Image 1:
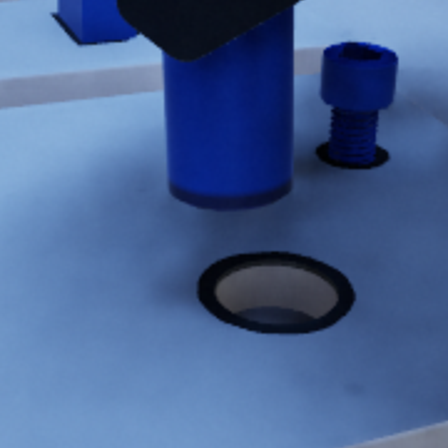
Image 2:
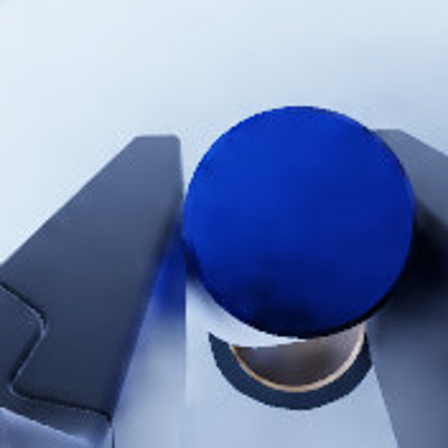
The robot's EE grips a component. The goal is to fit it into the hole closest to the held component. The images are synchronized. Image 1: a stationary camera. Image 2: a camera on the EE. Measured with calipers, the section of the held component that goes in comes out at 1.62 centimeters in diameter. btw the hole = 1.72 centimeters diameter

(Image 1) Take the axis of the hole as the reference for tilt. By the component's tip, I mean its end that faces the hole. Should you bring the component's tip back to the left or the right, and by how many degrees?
The left, 3°
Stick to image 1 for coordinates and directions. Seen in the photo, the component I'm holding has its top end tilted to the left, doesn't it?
Yes
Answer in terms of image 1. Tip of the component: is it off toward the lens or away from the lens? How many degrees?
Toward the lens, 4°
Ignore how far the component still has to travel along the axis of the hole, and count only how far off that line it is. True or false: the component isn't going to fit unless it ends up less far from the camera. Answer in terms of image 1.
False
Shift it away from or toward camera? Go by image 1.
Away
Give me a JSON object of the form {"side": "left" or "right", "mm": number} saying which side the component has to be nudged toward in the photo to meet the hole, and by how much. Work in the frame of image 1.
{"side": "right", "mm": 6.9}
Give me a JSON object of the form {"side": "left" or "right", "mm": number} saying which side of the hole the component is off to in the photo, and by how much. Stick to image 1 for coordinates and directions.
{"side": "left", "mm": 6.9}
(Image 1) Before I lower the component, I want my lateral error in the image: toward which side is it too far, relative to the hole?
The left.
